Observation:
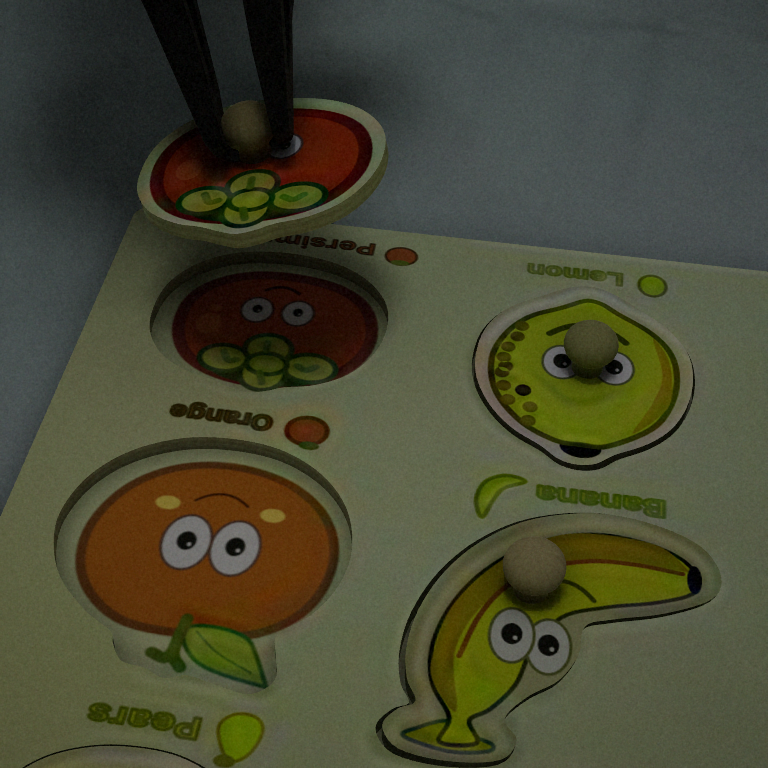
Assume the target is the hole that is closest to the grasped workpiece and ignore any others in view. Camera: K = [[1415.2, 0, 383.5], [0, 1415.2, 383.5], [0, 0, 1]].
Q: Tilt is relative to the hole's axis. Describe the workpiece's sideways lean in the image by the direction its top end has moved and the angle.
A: Left, 11°
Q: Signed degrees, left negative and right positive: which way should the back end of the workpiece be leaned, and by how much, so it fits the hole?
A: +11°
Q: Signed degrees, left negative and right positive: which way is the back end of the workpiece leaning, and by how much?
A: -11°
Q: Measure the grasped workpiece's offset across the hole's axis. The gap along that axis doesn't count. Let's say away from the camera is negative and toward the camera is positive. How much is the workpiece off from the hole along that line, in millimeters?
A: -2.1 mm
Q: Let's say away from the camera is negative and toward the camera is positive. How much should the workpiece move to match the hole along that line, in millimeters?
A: +2.1 mm
